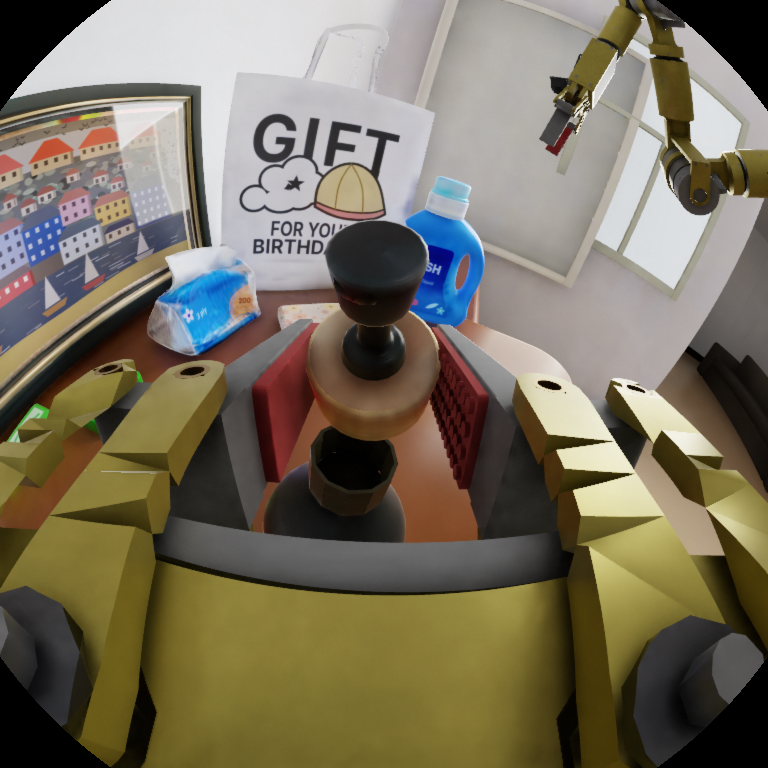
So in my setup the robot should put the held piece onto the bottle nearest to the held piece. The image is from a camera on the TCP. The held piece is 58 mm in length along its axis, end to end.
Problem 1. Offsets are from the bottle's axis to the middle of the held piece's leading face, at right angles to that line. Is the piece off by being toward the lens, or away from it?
Away from the lens, 11.3 mm.

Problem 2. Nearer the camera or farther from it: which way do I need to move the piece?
Nearer the camera.

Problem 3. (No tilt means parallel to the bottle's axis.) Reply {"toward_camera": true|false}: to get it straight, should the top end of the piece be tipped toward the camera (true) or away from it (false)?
{"toward_camera": false}

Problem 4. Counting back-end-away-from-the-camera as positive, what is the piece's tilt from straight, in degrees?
-23 degrees

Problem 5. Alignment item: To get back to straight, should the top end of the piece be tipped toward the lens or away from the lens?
The top end should be tipped 23° away from the lens.

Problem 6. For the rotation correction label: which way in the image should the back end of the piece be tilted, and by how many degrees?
Right, 6°
